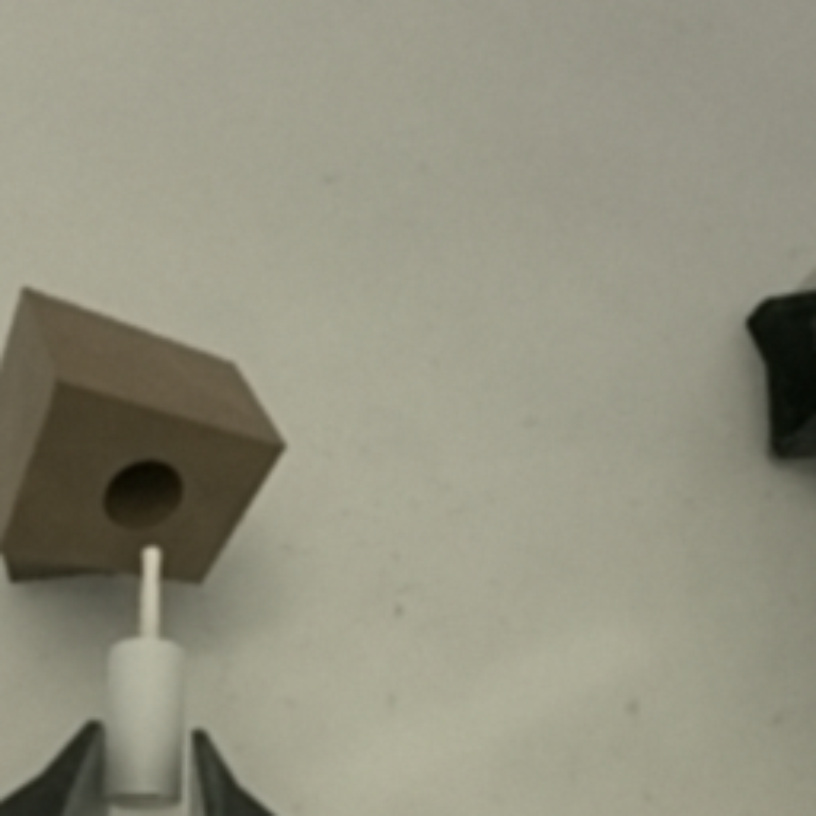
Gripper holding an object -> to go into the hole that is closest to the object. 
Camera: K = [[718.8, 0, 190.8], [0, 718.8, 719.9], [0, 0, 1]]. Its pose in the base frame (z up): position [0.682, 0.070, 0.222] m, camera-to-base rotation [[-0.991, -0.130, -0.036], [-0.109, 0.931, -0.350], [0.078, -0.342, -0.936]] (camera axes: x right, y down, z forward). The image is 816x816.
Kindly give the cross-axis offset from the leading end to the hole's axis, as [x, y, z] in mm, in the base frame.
[-3.8, -0.9, -3.0]
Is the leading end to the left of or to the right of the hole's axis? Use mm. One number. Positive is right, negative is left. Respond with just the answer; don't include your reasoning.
-3
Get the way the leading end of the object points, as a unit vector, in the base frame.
[0.10, -0.99, 0.03]
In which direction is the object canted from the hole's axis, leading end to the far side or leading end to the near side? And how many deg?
Near side, 11 degrees
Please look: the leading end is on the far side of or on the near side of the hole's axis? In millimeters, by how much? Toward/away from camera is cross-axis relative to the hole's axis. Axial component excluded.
Near side, 4 mm
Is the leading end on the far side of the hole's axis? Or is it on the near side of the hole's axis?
Near side
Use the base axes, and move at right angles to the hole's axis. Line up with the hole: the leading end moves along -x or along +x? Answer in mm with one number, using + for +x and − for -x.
-4
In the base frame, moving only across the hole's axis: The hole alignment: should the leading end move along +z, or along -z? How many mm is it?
-z, 3 mm
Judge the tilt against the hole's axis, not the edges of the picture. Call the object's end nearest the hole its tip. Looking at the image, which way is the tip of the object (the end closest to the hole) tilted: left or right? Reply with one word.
right
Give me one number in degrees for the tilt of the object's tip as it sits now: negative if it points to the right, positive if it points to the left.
-22°
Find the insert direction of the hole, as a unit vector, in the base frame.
[0.39, -0.89, -0.24]
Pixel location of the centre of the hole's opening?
x=143, y=496
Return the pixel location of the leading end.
x=151, y=548
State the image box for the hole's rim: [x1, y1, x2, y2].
[103, 460, 183, 529]
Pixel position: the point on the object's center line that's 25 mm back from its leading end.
x=147, y=654
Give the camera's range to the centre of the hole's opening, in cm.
17.9 cm
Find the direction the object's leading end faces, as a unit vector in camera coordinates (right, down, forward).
[0.01, -0.95, 0.31]
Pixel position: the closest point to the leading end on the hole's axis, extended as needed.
x=169, y=555
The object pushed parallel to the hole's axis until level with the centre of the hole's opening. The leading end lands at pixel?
x=127, y=488
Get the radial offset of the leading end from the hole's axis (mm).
5 mm
